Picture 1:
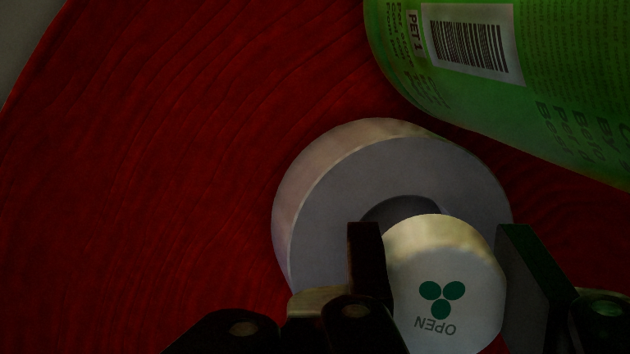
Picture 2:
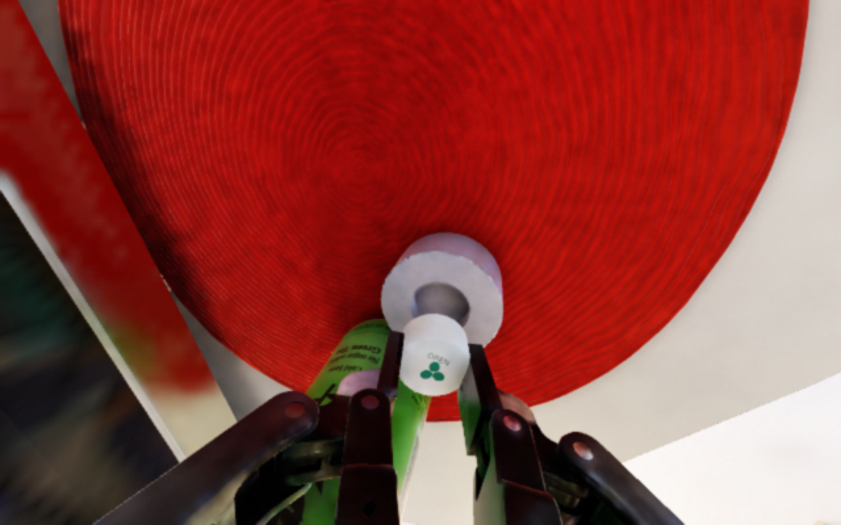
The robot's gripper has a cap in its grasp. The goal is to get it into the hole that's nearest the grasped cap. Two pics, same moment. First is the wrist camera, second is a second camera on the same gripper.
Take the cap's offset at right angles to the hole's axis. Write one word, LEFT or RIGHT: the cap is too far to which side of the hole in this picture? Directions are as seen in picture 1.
LEFT

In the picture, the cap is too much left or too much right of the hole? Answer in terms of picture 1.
Too much left

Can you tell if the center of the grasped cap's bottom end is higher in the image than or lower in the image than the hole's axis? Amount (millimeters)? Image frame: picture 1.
2.7 mm higher

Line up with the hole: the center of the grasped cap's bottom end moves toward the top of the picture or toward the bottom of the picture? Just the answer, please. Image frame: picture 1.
Down

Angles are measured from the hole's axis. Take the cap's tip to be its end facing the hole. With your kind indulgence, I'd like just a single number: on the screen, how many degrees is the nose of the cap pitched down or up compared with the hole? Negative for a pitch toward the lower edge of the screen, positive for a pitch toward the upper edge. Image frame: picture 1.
+4°

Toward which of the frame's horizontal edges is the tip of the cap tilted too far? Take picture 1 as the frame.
Toward the top edge

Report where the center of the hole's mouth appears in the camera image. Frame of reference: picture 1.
[404, 251]

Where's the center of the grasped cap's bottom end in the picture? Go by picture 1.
[429, 271]

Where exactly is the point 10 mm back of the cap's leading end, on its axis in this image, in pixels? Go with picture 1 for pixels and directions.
[435, 290]

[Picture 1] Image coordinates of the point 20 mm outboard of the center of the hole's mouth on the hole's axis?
[430, 278]

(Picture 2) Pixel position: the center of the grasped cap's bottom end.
[433, 341]

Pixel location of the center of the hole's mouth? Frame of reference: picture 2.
[439, 309]

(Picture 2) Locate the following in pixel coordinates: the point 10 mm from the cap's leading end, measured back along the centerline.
[433, 356]

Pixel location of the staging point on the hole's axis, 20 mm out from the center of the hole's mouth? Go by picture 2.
[432, 332]

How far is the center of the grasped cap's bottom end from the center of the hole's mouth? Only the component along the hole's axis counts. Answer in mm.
22.7 mm

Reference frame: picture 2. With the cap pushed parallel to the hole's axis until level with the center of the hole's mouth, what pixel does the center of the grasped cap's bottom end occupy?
[441, 314]

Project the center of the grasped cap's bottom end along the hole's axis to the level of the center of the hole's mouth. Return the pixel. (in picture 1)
[399, 242]
